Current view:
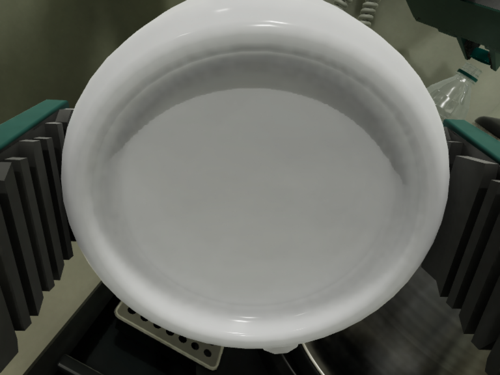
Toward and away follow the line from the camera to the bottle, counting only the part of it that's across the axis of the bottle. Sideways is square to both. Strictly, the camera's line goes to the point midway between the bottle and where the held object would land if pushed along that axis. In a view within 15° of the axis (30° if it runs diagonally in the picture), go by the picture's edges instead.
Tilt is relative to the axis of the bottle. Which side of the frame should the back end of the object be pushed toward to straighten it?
Right
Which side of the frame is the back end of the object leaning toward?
Left
